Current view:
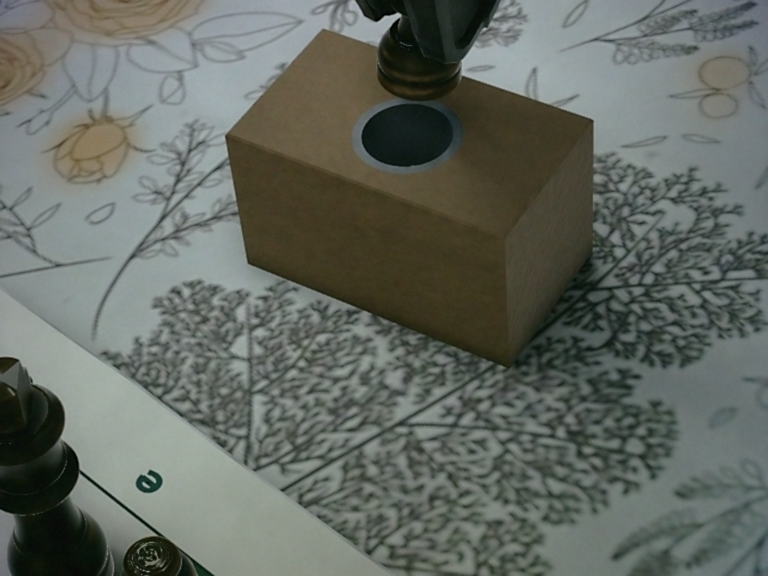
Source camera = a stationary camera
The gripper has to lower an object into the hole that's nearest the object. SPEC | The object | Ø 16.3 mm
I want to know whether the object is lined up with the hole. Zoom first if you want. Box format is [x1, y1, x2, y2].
[350, 30, 540, 220]
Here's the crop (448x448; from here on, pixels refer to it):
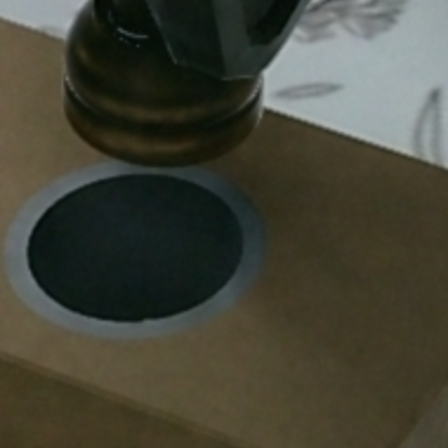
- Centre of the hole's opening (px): (135, 246)
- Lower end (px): (161, 103)
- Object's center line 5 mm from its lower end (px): (163, 55)
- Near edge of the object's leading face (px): (167, 171)
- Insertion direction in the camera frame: [0.07, 0.68, 0.73]
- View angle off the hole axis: 47°
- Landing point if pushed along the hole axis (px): (168, 182)
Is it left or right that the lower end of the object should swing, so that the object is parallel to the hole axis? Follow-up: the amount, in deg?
Right, 5°
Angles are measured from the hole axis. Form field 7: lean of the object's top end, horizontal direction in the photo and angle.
Right, 5°
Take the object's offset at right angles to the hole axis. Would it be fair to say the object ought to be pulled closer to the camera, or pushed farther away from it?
pulled
